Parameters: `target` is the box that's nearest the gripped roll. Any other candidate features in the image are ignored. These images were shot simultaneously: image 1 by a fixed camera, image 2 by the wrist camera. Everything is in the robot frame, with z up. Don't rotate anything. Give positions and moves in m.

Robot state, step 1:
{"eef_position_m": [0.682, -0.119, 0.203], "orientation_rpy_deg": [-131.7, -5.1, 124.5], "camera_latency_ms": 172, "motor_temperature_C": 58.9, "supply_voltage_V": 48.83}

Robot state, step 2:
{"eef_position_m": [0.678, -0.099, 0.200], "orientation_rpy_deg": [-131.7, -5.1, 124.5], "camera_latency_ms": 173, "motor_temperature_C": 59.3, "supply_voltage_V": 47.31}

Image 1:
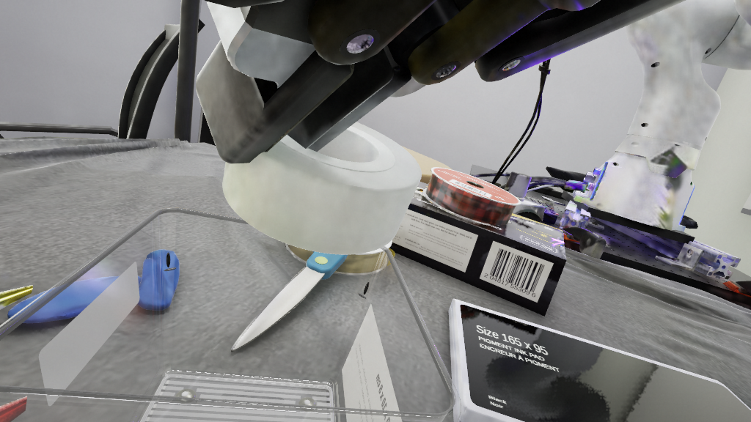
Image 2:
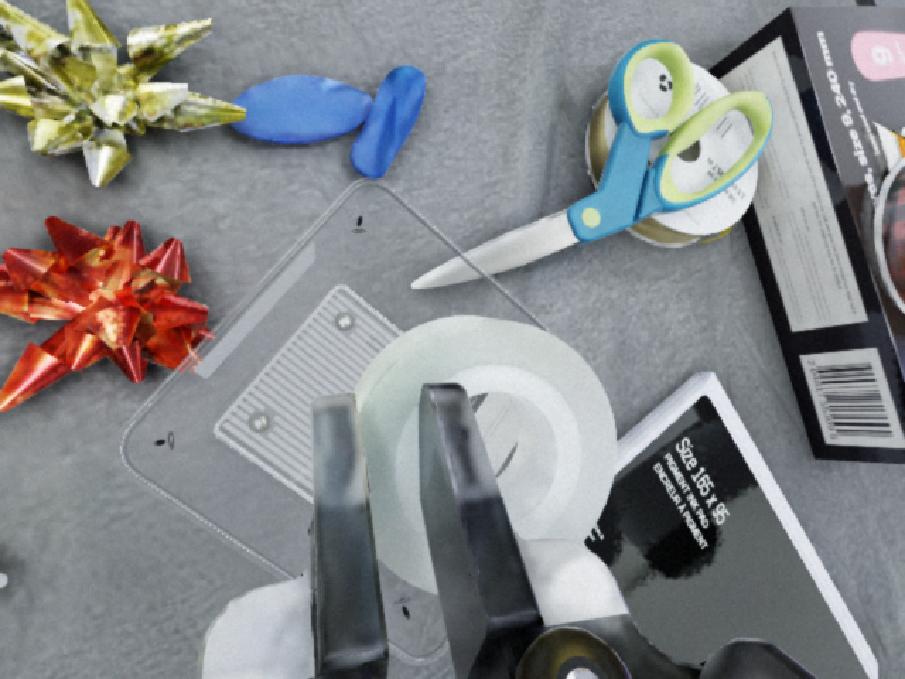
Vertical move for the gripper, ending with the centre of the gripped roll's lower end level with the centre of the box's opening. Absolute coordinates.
[0.678, -0.099, 0.171]

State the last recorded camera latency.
173 ms

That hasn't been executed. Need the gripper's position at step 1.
[0.682, -0.119, 0.203]
